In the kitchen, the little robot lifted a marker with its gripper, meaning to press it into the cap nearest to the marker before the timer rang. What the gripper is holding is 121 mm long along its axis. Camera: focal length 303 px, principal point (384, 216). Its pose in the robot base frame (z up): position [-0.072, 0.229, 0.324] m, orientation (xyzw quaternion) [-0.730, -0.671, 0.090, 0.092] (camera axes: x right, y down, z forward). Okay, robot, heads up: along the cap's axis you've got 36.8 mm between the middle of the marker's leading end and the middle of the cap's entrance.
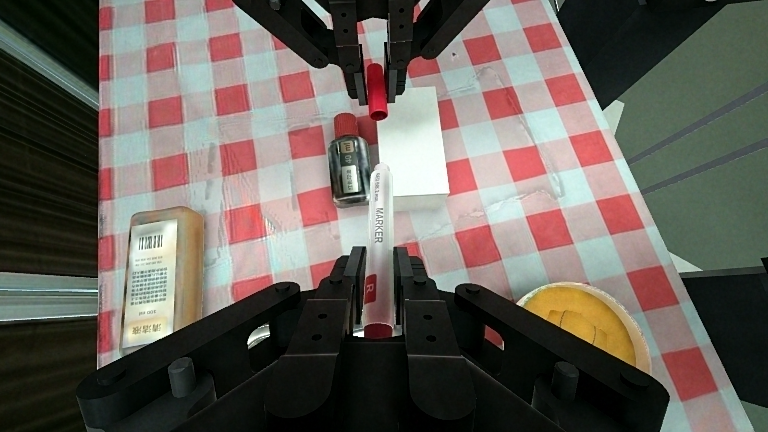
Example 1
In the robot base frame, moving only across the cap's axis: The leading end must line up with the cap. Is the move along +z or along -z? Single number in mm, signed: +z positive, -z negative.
-0.1
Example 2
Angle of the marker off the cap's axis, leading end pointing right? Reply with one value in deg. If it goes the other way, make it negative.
4.1
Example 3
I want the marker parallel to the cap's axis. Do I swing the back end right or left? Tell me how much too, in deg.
right, 4.1°
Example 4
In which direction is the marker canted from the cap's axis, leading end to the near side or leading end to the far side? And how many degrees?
far side, 26.0°
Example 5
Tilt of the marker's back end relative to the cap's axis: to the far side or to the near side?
near side
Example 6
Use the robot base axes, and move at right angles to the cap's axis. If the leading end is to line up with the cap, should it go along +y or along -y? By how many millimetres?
+y, 0.5 mm
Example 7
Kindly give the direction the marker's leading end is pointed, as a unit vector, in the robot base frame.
[-0.90, 0.08, -0.44]
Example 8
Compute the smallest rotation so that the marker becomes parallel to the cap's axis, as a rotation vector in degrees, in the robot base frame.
[0, 26, 5]
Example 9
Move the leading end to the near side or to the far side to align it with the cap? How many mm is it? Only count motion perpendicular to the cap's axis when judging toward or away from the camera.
far side, 0.1 mm
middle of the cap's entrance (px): (378, 115)
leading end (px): (382, 162)
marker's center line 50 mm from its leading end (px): (380, 218)
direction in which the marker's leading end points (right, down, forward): [0.01, -0.76, 0.65]
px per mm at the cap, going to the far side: 0.8
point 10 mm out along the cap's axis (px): (379, 128)
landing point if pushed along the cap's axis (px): (378, 115)
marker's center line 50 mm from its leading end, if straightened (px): (388, 233)
